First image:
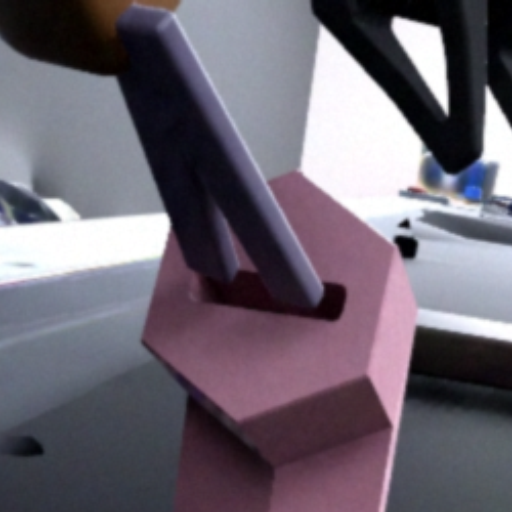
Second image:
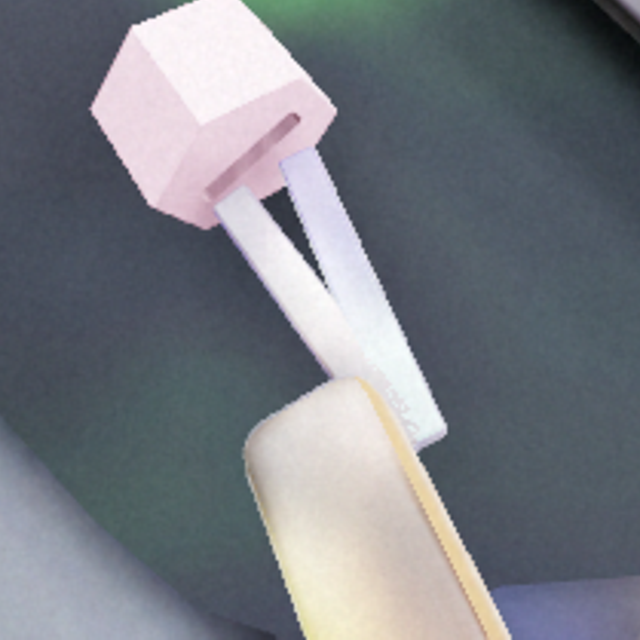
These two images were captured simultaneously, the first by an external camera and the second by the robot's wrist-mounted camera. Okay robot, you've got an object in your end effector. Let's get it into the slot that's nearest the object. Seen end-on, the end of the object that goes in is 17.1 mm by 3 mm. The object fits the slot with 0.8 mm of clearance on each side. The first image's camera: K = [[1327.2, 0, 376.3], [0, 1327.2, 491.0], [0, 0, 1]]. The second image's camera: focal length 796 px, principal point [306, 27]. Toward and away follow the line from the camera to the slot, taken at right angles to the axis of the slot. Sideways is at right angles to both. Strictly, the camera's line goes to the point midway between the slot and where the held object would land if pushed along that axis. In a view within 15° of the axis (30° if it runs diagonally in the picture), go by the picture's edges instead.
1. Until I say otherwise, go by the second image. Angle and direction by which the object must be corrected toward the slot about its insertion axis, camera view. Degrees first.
11° counterclockwise

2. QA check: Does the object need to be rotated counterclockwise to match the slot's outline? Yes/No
Yes

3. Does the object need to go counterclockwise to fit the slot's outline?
Yes

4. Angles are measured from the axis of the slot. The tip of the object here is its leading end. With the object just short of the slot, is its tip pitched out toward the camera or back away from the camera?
Back away from the camera

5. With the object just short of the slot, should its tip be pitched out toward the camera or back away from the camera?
Out toward the camera

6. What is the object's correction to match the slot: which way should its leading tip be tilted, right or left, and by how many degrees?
Left, 8 degrees

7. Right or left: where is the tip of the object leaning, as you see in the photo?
right

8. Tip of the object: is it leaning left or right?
Right.
